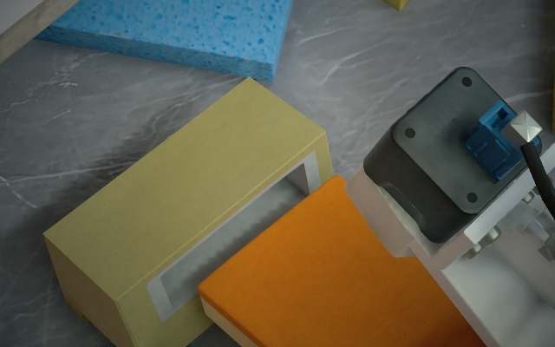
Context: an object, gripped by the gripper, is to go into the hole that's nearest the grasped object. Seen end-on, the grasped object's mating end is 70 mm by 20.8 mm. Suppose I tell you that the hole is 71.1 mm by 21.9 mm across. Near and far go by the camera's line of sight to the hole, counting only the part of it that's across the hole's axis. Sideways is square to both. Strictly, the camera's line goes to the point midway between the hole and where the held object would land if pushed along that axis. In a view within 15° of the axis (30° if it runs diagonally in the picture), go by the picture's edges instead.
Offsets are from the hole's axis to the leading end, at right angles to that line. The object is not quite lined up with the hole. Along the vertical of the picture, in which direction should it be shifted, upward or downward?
Downward

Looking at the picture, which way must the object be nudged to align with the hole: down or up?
Down

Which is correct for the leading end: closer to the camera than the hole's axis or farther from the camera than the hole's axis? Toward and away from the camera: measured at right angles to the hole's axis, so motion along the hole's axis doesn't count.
farther

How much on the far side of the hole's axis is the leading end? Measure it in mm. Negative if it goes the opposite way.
4

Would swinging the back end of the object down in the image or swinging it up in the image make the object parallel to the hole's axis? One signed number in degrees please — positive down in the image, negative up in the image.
-1.2

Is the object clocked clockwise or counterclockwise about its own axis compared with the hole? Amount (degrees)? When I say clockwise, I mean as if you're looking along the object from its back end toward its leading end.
0.6 degrees clockwise

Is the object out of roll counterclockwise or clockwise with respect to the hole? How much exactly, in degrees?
0.6 degrees clockwise
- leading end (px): (270, 241)
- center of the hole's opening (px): (238, 235)
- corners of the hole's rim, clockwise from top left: (159, 276), (303, 160), (311, 196), (172, 310)
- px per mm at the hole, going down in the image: 2.7
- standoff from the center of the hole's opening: 10 mm
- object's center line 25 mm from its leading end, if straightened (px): (315, 278)
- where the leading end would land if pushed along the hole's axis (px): (252, 227)
